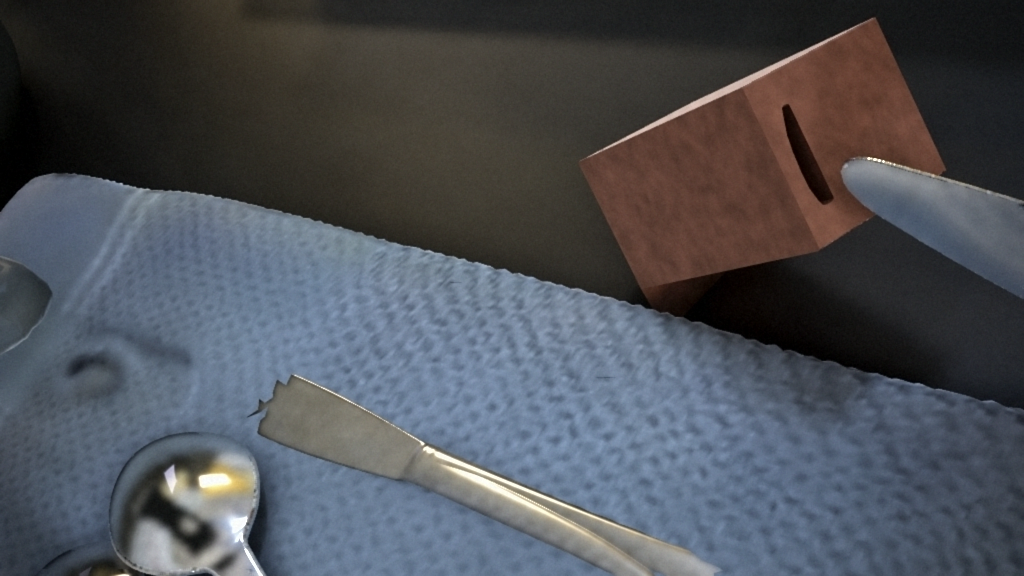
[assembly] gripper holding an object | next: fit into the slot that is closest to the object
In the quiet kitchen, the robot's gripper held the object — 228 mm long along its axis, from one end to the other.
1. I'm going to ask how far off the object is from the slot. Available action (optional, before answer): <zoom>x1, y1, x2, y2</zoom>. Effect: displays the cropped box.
<zoom>664, 0, 1024, 360</zoom>
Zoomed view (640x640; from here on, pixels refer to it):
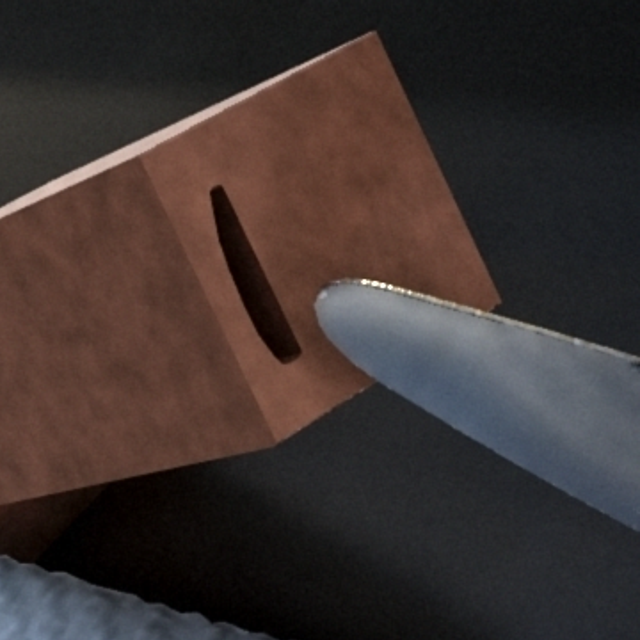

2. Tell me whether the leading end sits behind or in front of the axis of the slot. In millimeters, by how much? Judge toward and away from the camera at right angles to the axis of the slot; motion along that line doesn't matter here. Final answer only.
behind, 0.4 mm

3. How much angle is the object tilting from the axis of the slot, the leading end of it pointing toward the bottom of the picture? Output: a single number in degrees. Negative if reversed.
-31

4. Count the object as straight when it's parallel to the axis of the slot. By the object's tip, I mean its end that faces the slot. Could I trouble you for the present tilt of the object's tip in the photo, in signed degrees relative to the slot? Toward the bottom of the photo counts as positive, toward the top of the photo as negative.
-31°

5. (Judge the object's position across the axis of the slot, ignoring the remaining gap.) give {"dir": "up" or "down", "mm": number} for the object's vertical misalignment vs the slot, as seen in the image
{"dir": "down", "mm": 4.3}

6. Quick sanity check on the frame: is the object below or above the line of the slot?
Below
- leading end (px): (316, 303)
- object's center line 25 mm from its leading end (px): (528, 401)
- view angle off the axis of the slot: 39°
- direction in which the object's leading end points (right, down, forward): [-0.49, -0.40, 0.77]
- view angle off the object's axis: 50°
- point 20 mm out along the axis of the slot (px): (392, 229)
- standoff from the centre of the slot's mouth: 7.5 mm
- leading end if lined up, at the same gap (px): (299, 260)
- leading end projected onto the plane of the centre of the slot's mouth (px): (265, 318)
